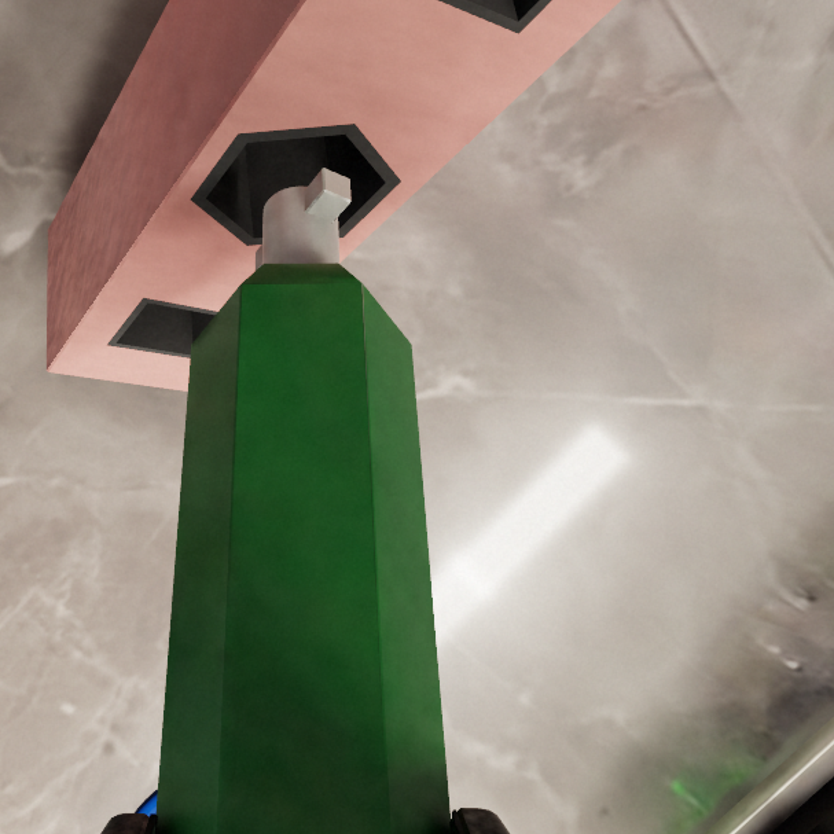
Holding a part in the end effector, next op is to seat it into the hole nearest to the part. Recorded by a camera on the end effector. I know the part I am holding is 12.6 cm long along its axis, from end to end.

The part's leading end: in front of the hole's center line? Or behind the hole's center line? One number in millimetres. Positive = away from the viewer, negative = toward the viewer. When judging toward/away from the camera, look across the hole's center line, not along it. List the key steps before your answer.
Leading end at x=300, y=212, hole at x=295, y=190
Gap along the axis ≈ 12.1 mm
Pushed straight in, it lands at x=293, y=151
Its miss has a component of 38.6 px toward the viewer
Scale that way ≈ 3.64 px/mm
Offset = 38.6 / 3.64 = 10.6 mm
=> -10.6
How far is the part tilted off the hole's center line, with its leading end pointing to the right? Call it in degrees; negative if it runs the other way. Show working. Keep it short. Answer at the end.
Leading end at x=300, y=212
50 mm back along its center line: x=301, y=491
If it were straight, that would be at x=336, y=510
The difference has a component of 31.7 px to the left
At about 7.38 px/mm, that's 31.7 / 7.38 = 4.3 mm
Its back end leans asin(4.3 / 50) = 5° that way, so its leading end points to the right
=> 5
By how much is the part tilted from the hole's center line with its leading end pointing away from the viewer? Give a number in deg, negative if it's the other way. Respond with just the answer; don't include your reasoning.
9
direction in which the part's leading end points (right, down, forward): [0.02, -0.85, 0.52]
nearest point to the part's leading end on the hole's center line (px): x=302, y=248
